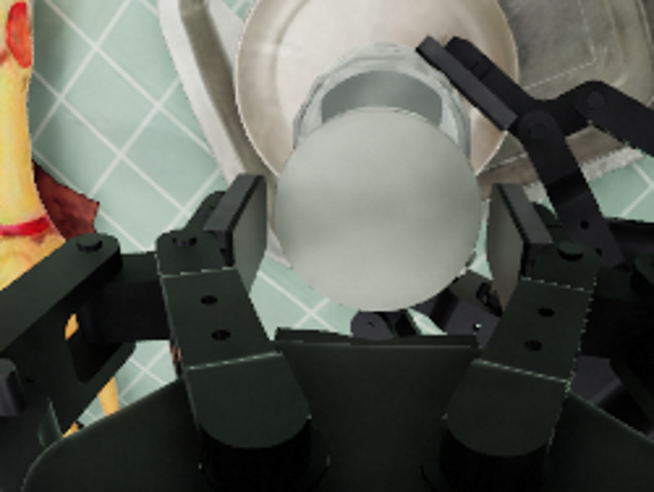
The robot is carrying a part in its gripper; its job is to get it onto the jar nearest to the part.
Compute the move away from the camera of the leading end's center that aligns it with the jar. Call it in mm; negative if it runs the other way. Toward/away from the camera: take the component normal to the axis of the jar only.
-15
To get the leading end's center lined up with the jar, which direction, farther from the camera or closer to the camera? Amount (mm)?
15 mm closer
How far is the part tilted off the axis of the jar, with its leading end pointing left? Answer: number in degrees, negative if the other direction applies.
0
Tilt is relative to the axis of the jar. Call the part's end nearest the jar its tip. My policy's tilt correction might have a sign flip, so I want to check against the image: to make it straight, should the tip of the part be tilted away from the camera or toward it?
The tip should be tilted toward the camera.
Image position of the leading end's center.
(384, 209)
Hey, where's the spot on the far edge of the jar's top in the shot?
(386, 222)
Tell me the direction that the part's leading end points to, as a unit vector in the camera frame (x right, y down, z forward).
[0.01, -0.05, 1.00]
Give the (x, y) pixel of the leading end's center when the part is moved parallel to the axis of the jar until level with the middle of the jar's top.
(383, 198)
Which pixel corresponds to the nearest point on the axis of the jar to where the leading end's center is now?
(382, 154)
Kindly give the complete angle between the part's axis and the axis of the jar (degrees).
11
